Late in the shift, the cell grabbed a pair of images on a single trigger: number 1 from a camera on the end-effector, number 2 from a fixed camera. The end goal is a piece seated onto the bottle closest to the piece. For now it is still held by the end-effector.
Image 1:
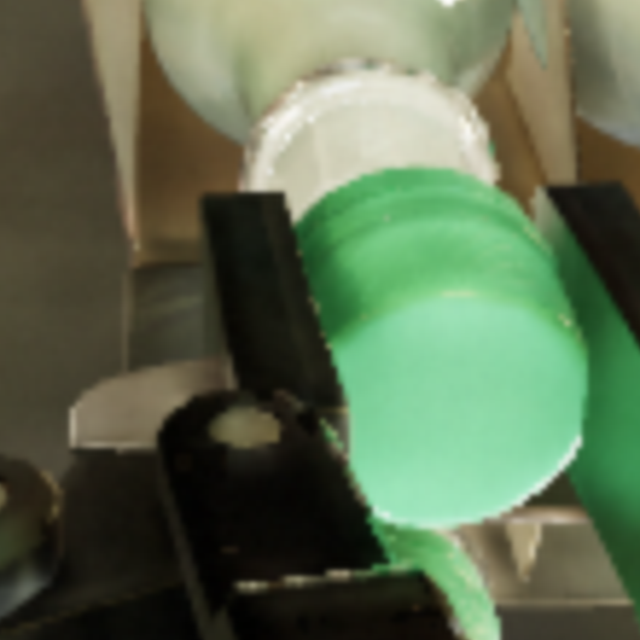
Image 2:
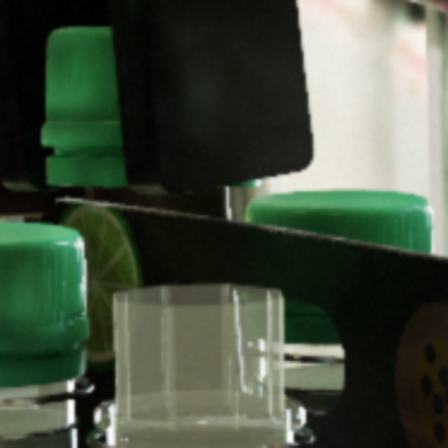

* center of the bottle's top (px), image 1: (384, 260)
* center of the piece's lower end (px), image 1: (405, 282)
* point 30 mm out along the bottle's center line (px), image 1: (423, 449)
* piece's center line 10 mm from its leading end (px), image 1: (426, 352)
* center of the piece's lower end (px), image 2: (153, 185)
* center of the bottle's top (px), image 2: (197, 295)
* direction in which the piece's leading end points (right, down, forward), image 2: [-0.01, 1.00, 0.00]
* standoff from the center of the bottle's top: 13.3 mm
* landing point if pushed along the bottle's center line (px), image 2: (155, 299)
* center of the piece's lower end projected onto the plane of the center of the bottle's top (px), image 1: (389, 209)

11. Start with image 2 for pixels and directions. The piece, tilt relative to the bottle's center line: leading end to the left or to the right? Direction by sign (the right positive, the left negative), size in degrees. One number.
-1

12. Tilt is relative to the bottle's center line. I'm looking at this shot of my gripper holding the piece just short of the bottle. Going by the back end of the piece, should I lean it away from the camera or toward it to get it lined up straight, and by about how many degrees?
Toward the camera, 5°

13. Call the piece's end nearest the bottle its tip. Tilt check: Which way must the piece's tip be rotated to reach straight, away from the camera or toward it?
The tip must be rotated 5° away from the camera.

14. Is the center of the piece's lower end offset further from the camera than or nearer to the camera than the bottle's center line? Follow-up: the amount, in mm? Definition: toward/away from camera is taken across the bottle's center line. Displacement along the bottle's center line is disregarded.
2.8 mm nearer

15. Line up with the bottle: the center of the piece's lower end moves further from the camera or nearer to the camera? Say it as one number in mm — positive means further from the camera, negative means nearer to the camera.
2.8

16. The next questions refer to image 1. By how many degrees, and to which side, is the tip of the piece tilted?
3° to the left

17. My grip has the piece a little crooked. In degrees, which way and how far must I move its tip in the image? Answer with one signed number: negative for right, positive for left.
-3°
